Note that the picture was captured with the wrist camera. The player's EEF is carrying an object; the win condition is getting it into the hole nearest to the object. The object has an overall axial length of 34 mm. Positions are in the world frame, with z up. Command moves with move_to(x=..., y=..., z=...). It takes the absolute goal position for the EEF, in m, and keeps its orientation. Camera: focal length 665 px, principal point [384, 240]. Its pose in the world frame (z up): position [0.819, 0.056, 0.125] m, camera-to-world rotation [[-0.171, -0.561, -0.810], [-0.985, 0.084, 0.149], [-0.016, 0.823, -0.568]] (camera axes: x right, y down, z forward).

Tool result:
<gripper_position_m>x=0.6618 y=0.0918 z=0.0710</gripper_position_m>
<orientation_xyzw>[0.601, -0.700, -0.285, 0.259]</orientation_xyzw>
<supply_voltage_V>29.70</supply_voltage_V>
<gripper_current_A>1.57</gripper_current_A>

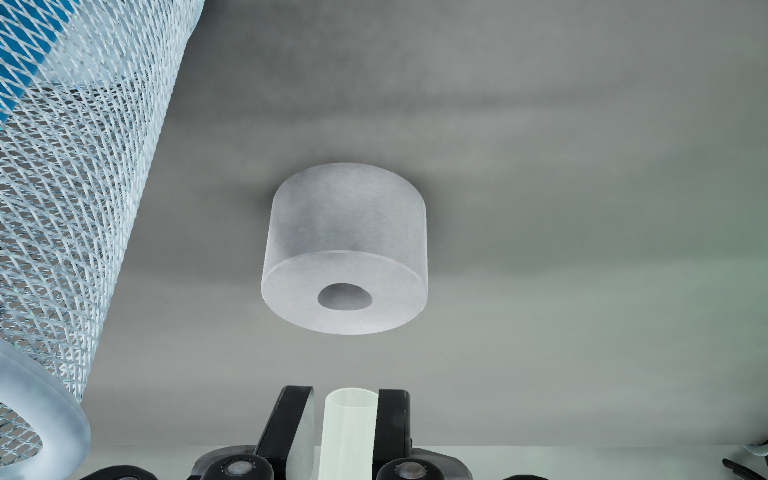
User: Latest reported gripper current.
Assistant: 1.57 A
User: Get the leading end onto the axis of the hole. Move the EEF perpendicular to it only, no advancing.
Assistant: move_to(x=0.6576, y=0.0971, z=0.0710)
